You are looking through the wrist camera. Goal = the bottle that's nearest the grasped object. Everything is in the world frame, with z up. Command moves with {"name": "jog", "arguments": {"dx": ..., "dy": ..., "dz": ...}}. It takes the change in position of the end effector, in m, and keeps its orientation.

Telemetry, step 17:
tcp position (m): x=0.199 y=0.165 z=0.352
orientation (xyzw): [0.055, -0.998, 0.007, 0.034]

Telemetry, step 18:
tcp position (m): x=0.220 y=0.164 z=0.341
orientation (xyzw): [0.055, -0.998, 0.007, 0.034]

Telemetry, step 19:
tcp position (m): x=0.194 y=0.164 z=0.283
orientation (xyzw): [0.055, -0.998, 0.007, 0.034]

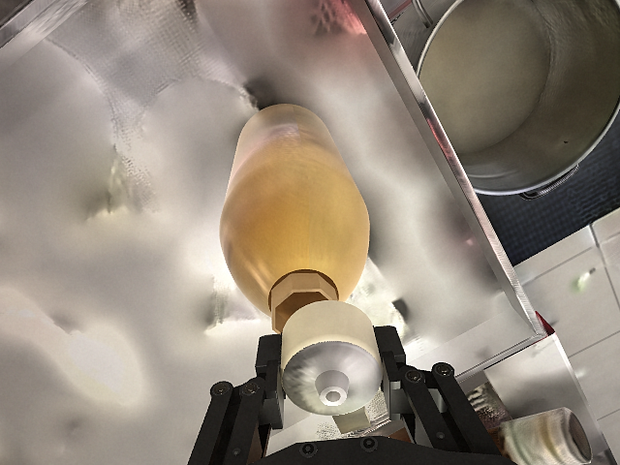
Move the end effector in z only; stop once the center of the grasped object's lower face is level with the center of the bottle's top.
{"name": "jog", "arguments": {"dx": 0.000, "dy": 0.000, "dz": -0.019}}

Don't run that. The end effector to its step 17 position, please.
{"name": "jog", "arguments": {"dx": 0.005, "dy": 0.001, "dz": 0.069}}

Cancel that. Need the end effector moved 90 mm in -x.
{"name": "jog", "arguments": {"dx": -0.090, "dy": 0.000, "dz": 0.000}}
